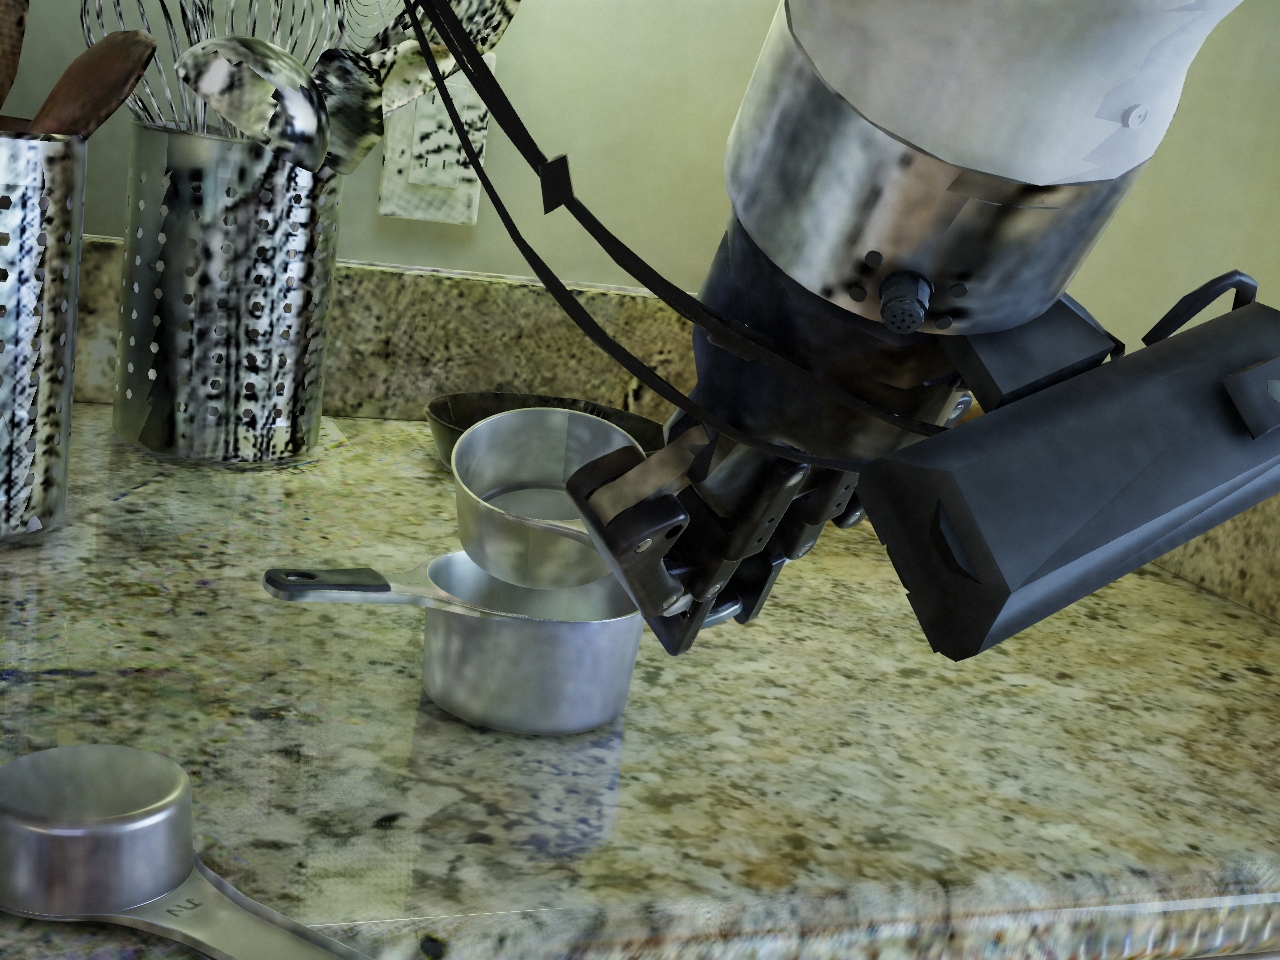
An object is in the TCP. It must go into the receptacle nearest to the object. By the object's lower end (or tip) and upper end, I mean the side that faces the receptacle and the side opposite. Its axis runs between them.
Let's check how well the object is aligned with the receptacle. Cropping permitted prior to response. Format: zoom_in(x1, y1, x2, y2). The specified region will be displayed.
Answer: zoom_in(250, 390, 710, 850)
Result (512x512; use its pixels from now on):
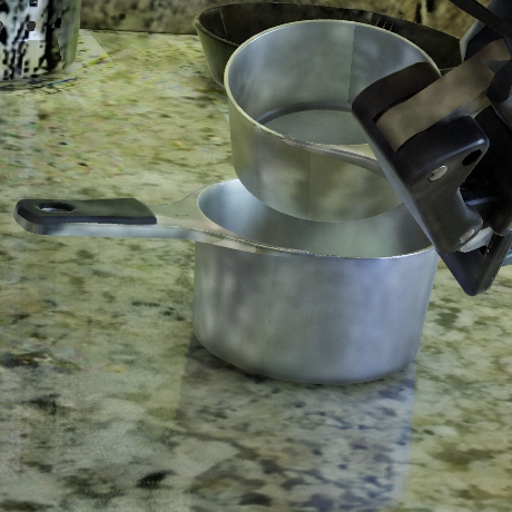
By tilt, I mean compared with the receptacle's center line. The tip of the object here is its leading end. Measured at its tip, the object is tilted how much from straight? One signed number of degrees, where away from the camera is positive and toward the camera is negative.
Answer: +22°
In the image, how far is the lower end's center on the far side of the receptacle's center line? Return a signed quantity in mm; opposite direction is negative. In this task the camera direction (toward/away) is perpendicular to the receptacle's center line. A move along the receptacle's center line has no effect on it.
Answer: -1
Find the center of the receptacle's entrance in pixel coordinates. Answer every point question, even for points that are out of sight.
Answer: [321, 213]
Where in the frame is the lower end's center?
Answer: [328, 163]
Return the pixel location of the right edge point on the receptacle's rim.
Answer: [443, 229]
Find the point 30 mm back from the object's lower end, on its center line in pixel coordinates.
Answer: [333, 91]
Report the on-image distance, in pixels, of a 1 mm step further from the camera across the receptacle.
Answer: 0.9
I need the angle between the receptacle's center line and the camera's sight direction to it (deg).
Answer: 72 degrees
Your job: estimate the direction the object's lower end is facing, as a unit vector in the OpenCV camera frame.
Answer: [-0.09, 0.81, 0.58]
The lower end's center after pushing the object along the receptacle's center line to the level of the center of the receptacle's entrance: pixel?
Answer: [321, 214]
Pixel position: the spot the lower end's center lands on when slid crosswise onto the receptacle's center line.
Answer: [328, 162]
